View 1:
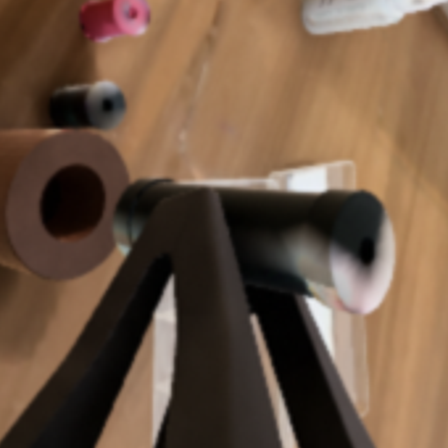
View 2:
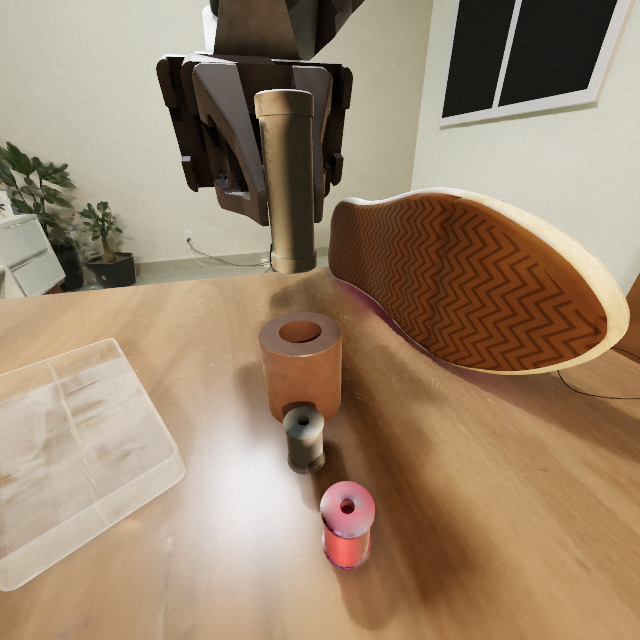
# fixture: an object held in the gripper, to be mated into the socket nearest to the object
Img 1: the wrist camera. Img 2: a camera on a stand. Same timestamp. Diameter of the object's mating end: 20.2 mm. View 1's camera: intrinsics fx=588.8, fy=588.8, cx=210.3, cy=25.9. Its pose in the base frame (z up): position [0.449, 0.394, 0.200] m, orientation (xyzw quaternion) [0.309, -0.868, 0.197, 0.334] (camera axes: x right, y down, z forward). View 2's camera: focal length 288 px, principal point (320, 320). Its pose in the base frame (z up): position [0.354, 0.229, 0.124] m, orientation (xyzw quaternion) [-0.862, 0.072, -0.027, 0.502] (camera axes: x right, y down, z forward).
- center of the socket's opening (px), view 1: (74, 202)
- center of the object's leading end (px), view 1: (145, 219)
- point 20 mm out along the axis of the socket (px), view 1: (115, 208)
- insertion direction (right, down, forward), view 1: [-0.70, 0.14, 0.70]
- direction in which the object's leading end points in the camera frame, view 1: [-0.70, 0.14, 0.70]
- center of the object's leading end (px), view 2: (294, 266)
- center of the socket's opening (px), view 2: (300, 331)
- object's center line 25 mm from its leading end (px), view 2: (291, 208)
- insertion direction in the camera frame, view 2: [0.02, 0.87, 0.50]
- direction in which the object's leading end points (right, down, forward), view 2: [0.02, 0.87, 0.50]
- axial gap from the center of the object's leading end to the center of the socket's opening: 33.6 mm
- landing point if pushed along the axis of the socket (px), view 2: (299, 329)
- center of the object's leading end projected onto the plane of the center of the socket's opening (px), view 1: (72, 208)
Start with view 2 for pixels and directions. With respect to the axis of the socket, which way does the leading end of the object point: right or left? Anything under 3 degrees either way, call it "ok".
ok
